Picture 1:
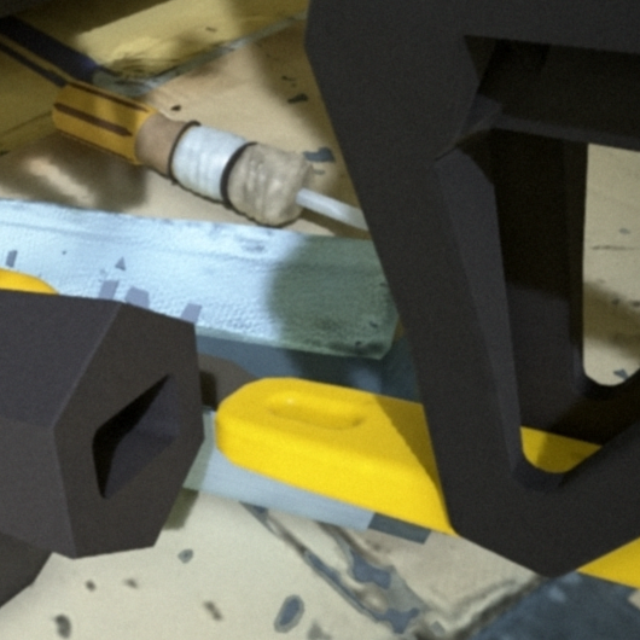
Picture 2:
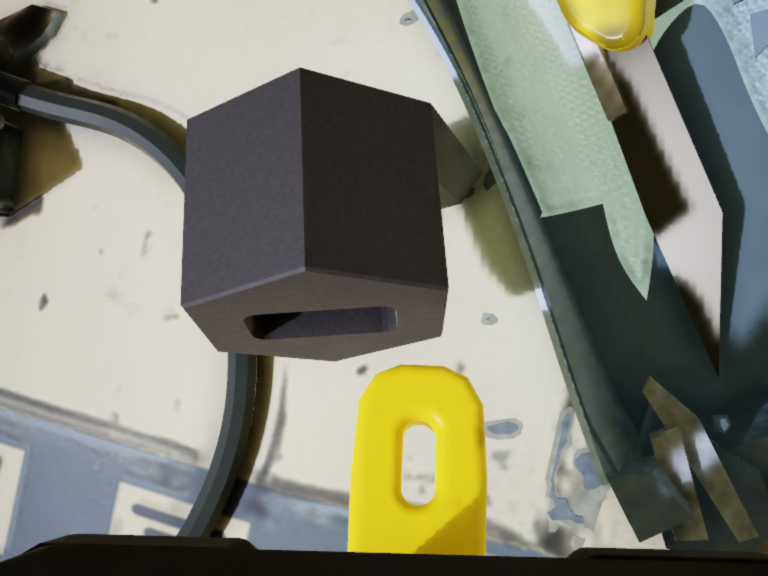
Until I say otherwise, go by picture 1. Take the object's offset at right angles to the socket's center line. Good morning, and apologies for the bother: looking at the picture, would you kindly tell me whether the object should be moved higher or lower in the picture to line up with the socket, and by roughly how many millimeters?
Lower, by 8.0 mm
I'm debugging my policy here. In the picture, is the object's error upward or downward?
Upward
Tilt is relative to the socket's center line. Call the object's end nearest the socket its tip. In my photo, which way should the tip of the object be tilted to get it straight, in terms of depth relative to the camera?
Toward the camera
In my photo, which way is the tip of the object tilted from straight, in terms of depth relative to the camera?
Away from the camera
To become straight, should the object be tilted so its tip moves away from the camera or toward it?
It should be tilted so its tip moves toward the camera.
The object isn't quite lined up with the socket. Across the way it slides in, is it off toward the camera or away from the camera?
away
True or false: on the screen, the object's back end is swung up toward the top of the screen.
False
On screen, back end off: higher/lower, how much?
Lower, 4°
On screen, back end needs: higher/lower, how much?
Higher, 4°
